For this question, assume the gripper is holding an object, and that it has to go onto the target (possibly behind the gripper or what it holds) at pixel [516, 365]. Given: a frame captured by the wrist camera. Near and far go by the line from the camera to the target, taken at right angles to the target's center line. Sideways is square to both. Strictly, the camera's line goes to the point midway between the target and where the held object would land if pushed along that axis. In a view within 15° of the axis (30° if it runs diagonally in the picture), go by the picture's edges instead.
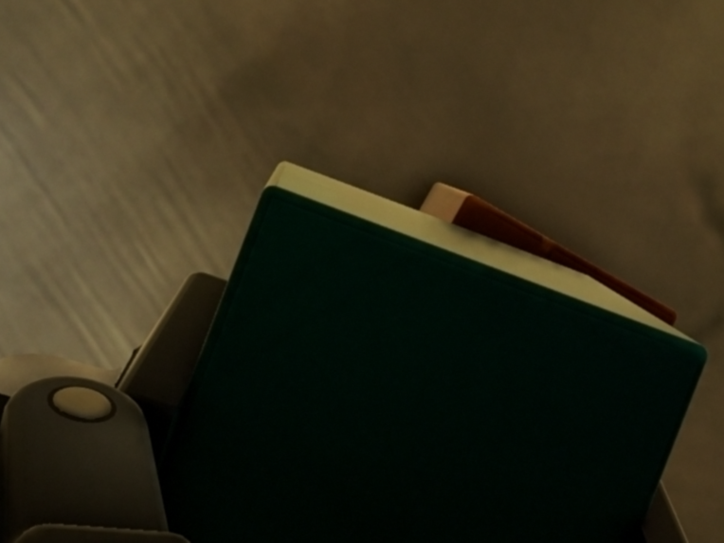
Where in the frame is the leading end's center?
(379,376)
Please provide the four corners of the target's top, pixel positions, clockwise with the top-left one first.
(469,191), (684,314), (561,534), (340,418)
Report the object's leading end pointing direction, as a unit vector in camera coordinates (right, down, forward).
[-0.13, -0.07, 0.99]
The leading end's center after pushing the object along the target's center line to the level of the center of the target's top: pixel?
(378,374)
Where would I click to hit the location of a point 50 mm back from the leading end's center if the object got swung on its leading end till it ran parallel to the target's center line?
(418,492)
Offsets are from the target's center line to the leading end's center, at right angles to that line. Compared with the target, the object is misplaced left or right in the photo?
Left
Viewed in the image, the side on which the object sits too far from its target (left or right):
Left
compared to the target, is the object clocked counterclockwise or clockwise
counterclockwise
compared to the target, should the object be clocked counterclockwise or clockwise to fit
clockwise
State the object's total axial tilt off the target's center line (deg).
2 degrees
